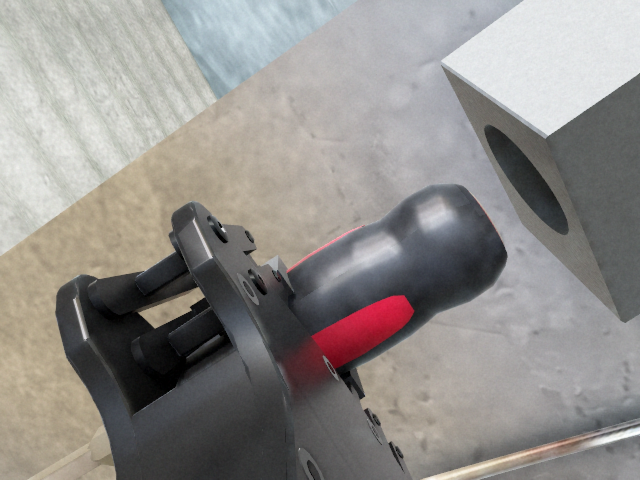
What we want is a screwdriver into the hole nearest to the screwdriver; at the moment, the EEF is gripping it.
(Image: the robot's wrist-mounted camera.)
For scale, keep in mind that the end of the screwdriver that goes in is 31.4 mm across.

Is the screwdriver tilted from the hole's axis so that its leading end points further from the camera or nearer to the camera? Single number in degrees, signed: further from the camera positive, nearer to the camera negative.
1
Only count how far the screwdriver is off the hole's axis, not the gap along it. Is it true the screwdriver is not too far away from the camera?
Yes
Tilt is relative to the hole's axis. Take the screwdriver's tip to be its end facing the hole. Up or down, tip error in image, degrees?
Down 3°
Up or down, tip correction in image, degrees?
Up 3°
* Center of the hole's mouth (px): (524, 180)
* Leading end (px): (486, 219)
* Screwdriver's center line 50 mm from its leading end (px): (320, 319)
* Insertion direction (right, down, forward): [0.81, -0.57, -0.14]
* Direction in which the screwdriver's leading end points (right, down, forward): [0.84, -0.52, -0.12]
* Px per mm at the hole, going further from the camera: 0.8
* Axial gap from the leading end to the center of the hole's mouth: 14 mm
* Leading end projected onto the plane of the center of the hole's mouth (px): (533, 187)
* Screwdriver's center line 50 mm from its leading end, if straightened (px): (326, 327)
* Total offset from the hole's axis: 4 mm
